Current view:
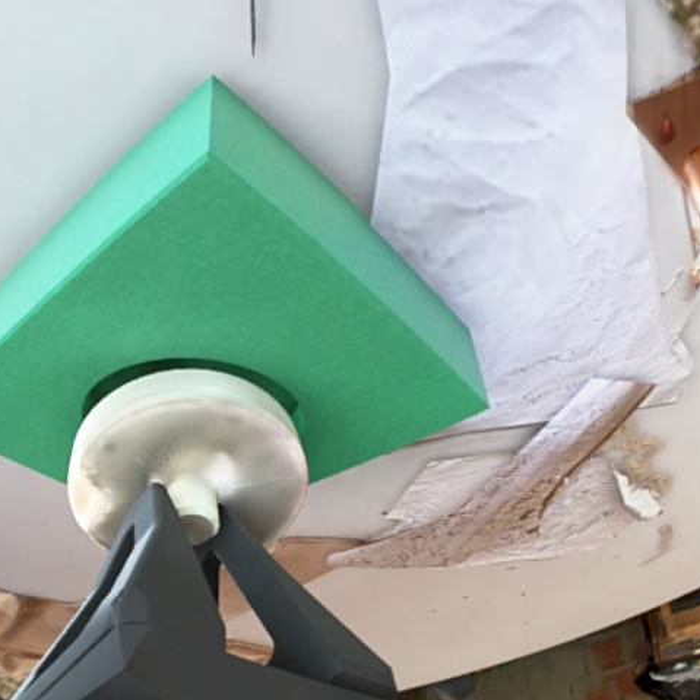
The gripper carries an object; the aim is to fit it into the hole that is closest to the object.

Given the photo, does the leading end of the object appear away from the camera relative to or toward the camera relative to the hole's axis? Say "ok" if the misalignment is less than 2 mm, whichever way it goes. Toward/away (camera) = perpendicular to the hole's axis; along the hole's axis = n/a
ok
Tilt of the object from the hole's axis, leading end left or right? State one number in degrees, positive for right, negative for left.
-5
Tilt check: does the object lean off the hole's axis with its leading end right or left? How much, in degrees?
5° left
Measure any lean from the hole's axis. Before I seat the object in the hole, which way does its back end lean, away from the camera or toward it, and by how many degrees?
Toward the camera, by 23 degrees.
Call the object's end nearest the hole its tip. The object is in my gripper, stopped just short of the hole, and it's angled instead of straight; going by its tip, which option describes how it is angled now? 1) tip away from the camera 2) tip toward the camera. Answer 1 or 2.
1
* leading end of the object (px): [187, 466]
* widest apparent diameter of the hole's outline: 223 px
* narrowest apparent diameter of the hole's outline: 119 px
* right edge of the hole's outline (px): [302, 433]
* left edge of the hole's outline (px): [81, 419]
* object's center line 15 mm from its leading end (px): [189, 499]
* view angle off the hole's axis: 58°
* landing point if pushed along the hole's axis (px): [189, 425]
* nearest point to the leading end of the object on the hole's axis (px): [189, 467]
